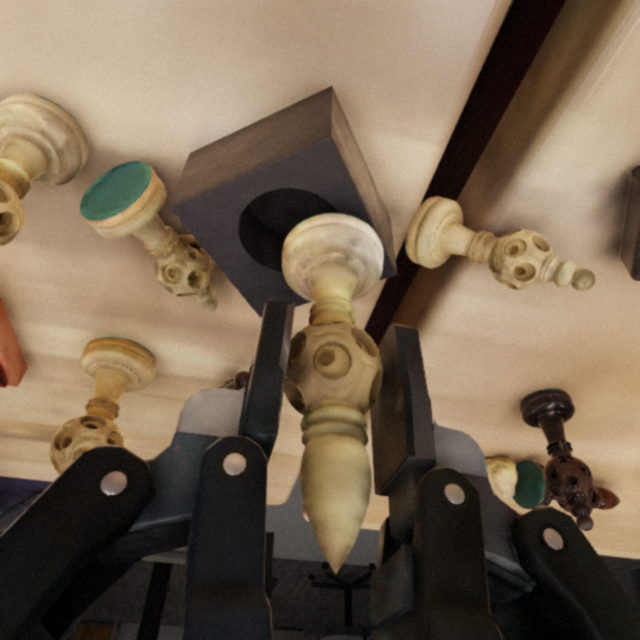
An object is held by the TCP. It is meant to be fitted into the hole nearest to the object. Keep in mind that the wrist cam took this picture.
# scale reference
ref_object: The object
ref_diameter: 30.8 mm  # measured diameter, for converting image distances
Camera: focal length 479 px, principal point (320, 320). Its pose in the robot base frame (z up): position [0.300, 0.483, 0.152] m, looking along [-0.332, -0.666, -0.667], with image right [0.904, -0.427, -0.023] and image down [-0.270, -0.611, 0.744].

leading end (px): (332, 252)
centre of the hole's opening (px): (291, 234)
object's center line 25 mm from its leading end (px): (332, 312)
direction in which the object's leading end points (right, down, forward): [0.02, -0.75, 0.66]
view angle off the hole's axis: 38°
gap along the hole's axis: 5.7 mm
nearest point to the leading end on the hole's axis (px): (290, 246)
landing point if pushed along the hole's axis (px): (332, 240)

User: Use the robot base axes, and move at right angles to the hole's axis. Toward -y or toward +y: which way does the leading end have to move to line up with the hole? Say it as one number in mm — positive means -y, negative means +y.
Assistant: -7.5

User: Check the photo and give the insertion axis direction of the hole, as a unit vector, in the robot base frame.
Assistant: [0.00, 0.00, -1.00]

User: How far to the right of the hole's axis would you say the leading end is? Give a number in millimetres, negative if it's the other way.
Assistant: 13.0

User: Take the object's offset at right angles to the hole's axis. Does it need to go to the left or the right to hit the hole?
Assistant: left

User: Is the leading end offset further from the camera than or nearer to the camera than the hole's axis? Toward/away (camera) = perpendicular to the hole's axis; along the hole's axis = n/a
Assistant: further

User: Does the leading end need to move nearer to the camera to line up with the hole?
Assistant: yes

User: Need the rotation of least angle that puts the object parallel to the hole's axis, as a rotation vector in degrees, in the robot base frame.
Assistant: [0, 0, 0]

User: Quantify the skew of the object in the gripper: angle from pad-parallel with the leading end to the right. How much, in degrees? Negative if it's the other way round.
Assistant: -1
